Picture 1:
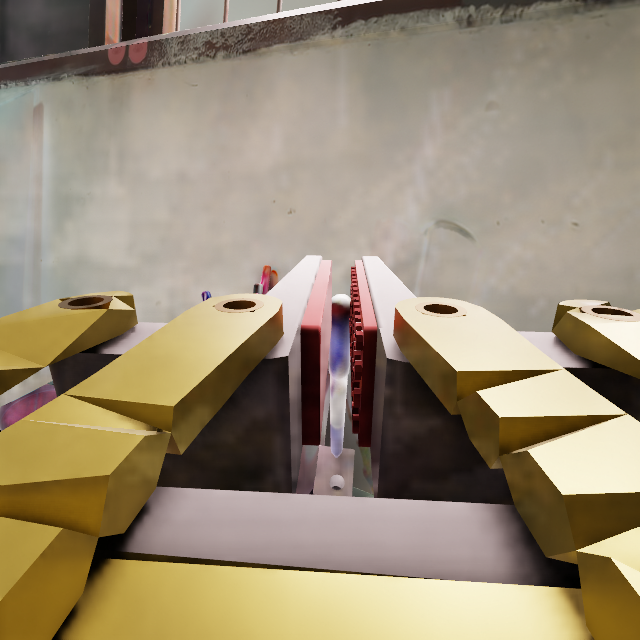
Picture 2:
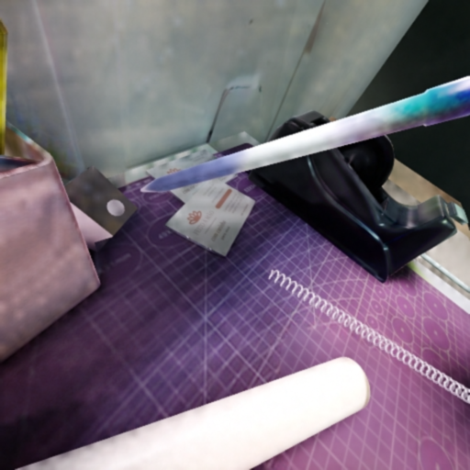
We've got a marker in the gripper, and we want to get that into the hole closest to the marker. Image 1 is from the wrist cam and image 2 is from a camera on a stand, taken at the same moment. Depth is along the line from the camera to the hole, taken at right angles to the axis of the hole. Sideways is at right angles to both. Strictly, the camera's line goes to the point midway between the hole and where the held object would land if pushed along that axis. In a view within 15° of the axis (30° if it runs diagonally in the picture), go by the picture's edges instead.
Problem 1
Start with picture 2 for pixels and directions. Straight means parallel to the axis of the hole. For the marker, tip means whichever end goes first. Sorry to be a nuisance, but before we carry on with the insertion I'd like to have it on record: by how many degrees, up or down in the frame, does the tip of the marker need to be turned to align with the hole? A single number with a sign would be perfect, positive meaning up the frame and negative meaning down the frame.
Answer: -6°
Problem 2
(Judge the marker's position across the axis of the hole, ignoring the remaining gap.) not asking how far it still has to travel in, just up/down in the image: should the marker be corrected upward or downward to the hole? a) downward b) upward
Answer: a
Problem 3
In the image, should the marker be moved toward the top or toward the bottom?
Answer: Bottom
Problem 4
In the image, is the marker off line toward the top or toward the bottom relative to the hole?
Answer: Toward the top
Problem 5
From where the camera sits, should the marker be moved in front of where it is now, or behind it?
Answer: behind
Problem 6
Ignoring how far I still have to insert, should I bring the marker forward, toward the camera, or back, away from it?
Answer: I should bring it back.
